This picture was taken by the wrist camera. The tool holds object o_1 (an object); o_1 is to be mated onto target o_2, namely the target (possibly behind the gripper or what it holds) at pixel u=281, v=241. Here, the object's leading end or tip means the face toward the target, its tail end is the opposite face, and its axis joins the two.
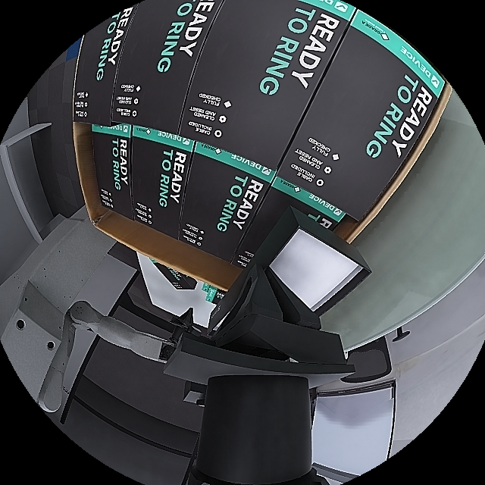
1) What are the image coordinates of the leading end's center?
(275, 288)
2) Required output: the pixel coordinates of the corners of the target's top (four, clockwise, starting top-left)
(279, 168), (350, 208), (280, 285), (229, 264)
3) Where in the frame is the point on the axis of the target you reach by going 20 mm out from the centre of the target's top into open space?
(280, 250)
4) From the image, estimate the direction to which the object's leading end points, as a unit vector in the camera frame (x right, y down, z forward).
[0.05, -0.56, 0.83]
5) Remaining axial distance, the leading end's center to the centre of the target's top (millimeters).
80.4 mm
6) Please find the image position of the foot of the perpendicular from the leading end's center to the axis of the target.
(276, 285)
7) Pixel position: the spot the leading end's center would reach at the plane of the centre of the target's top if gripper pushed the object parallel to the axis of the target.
(281, 244)
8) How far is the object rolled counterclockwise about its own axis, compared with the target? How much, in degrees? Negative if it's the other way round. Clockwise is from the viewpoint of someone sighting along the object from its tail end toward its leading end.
-6.1
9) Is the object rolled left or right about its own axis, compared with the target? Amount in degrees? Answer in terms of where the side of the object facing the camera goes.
6.1 degrees right
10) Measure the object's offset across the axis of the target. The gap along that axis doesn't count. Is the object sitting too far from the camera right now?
Yes
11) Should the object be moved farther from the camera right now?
No
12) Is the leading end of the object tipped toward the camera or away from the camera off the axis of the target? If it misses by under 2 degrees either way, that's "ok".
away
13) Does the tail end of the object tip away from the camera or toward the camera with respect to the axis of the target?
toward
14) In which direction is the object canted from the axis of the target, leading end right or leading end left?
left
